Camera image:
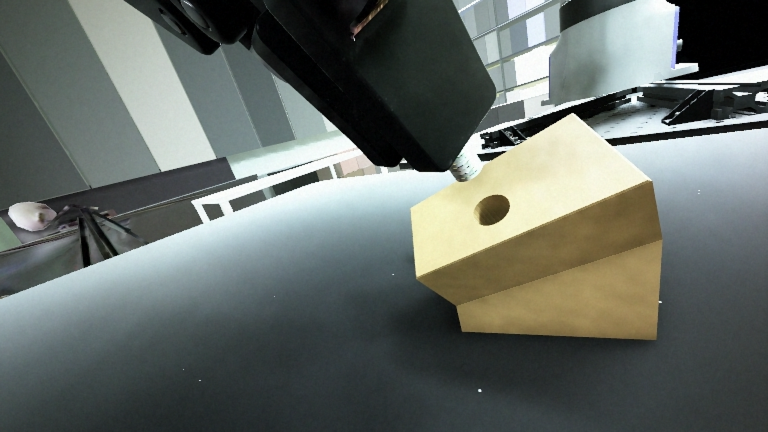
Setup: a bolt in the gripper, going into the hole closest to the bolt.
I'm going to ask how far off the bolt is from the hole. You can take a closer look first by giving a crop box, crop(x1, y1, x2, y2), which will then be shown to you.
crop(450, 140, 560, 250)
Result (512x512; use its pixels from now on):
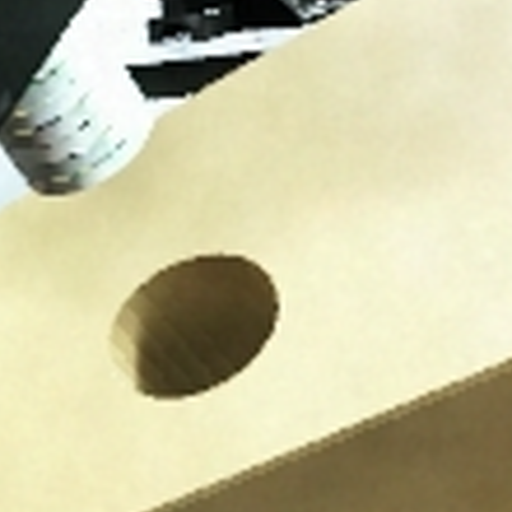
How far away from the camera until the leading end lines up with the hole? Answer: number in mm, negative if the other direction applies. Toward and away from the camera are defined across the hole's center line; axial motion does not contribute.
+1.4
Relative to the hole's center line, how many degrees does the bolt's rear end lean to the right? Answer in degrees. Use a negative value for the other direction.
+3
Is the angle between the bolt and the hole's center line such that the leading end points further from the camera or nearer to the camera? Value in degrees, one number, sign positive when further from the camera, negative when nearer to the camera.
-3
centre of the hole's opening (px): (189, 324)
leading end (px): (85, 143)
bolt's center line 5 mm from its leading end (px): (41, 80)
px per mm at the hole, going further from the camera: 11.6
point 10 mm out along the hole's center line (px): (116, 235)
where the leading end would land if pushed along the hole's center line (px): (223, 320)
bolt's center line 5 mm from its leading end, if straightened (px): (39, 85)
